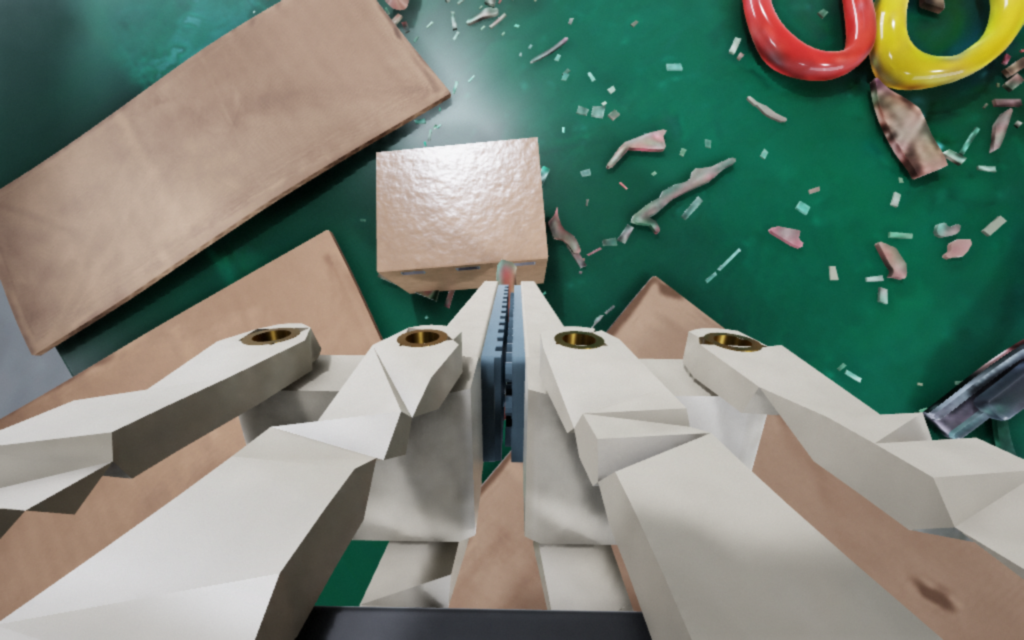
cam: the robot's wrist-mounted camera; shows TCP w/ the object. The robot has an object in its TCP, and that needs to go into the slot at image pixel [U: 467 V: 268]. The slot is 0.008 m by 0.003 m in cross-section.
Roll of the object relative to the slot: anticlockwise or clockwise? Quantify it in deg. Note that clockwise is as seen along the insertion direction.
Clockwise, 4 degrees

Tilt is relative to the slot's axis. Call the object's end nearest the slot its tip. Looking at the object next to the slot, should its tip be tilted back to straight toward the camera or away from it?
Its tip should be tilted back toward the camera.

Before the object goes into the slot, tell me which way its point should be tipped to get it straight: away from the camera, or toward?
Toward

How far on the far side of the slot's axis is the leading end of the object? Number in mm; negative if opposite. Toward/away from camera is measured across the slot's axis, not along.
-11.4

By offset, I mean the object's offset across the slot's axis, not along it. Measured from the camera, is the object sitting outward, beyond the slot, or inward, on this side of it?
Inward
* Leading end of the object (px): (505, 260)
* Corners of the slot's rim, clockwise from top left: (456, 268), (478, 266), (479, 268), (458, 270)
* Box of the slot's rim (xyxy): [456, 266, 479, 270]
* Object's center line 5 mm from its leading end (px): (506, 274)
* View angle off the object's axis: 66 degrees
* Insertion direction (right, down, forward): [-0.07, -0.99, 0.16]
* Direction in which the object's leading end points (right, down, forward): [-0.05, -0.97, 0.24]
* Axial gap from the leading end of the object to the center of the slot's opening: 1.5 mm
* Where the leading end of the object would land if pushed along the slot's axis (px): (505, 256)
